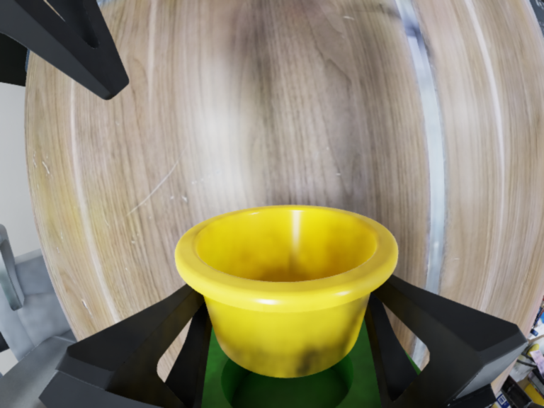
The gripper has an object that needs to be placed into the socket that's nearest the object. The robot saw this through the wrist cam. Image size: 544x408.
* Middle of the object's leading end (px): (287, 324)
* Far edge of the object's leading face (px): (282, 286)
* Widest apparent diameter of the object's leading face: 141 px
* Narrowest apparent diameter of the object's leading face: 93 px
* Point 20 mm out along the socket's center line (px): (283, 346)
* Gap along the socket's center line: 35.4 mm
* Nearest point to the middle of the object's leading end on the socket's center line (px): (280, 323)
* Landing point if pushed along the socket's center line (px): (292, 371)
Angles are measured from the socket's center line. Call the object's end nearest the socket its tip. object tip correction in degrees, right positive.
4
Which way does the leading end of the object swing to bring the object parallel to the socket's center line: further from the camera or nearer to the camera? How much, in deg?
Nearer, 5°
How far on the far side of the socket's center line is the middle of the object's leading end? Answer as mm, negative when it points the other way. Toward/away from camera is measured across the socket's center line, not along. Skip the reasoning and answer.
-0.8
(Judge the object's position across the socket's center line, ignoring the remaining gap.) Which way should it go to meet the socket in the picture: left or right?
Left
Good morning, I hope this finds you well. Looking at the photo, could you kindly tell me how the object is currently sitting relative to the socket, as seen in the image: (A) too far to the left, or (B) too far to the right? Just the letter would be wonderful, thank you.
B
